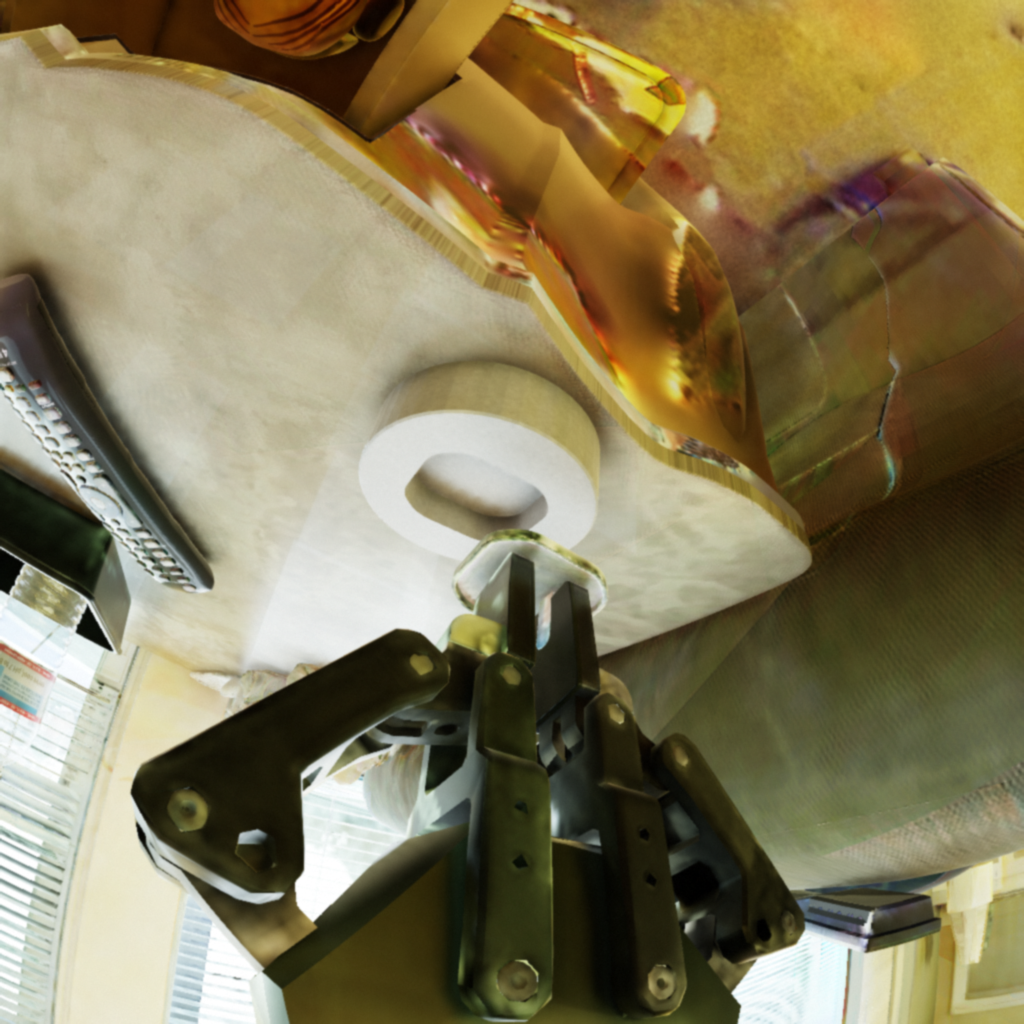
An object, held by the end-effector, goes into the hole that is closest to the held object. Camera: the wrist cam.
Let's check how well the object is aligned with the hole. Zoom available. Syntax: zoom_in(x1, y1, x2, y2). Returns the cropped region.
zoom_in(310, 330, 770, 790)
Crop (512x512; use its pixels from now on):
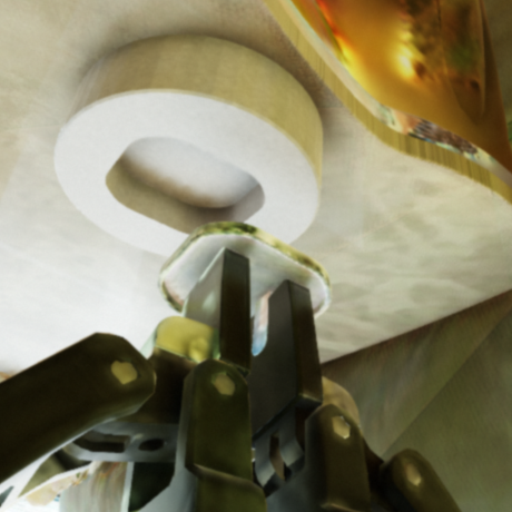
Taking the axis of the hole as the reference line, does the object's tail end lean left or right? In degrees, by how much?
0°
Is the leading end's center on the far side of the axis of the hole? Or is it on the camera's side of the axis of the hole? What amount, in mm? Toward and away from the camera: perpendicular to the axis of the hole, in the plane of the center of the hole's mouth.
4.4 mm to the camera's side
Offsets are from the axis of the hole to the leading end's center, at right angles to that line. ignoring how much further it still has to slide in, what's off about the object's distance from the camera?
it's too close
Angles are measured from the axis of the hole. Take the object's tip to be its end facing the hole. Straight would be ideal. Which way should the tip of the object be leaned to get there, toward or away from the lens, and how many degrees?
Toward the lens, 14°
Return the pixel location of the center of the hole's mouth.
[183, 191]
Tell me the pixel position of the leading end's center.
[245, 283]
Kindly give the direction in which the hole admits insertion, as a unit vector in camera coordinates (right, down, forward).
[0.13, -0.79, 0.59]
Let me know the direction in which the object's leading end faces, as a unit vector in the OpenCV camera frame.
[0.10, -0.63, 0.77]
